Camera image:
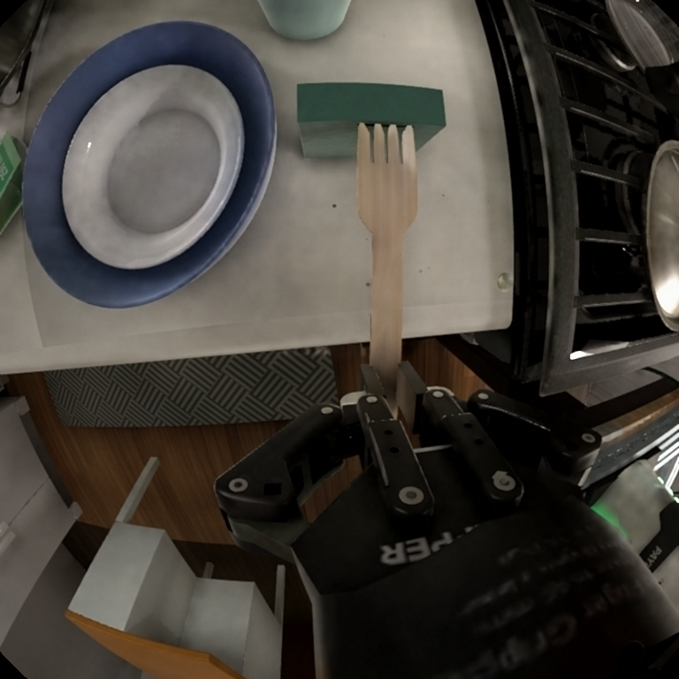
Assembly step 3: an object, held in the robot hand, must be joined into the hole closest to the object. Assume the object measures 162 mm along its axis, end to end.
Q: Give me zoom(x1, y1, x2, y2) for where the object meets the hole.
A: zoom(280, 30, 560, 310)
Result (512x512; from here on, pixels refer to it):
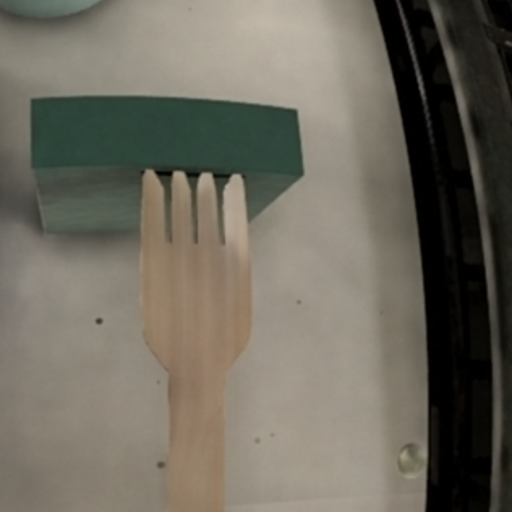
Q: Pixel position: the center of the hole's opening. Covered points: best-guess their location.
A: [193, 174]
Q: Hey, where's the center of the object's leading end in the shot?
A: [192, 172]
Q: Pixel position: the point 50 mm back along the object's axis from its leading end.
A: [196, 359]
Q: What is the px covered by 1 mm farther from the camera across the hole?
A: 1.2
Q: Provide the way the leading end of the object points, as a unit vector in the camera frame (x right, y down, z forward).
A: [-0.02, -0.93, -0.37]
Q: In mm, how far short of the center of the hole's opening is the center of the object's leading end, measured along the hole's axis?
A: 2 mm
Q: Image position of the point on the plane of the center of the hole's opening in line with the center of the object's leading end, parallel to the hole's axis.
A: [192, 166]
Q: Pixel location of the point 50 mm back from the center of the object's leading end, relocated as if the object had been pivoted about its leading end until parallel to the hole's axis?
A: [201, 359]
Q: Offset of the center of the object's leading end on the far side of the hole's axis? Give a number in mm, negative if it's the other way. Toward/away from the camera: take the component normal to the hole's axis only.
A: -7
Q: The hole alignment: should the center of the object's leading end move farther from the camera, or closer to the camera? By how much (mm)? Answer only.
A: farther, 7 mm
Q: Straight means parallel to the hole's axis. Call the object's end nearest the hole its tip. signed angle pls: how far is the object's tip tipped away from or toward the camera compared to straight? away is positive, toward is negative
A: -4°
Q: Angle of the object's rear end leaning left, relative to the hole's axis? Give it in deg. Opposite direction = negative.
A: 1
